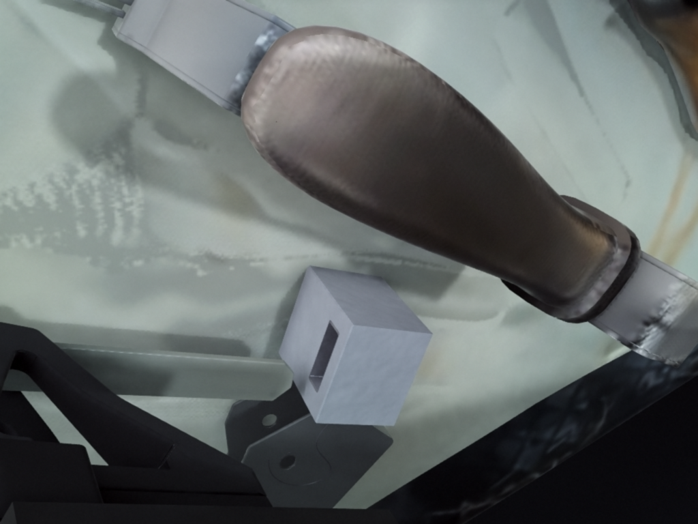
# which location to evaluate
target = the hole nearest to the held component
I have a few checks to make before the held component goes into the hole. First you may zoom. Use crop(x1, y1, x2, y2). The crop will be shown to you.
crop(90, 234, 380, 524)
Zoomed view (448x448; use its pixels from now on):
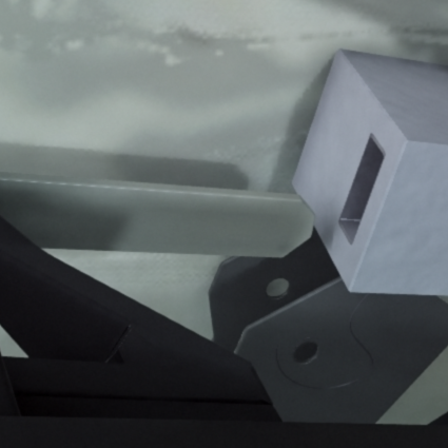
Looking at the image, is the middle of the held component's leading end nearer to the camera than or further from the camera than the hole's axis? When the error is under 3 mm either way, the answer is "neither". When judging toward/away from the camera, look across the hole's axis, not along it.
further
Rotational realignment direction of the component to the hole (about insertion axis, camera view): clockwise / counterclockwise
counterclockwise
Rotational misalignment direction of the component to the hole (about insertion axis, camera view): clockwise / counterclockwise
clockwise
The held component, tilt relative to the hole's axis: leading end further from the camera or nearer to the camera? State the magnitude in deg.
further, 2°
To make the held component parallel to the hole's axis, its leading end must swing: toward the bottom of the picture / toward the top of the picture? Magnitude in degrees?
0°
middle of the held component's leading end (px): [312, 226]
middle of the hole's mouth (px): [361, 189]
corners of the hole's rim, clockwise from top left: [370, 135], [384, 155], [352, 242], [339, 220]
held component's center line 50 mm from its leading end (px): [68, 211]
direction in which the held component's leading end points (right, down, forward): [0.85, 0.14, 0.50]
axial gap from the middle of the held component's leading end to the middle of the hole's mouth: 5.7 mm
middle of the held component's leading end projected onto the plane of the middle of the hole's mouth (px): [337, 228]
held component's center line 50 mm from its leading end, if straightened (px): [65, 210]
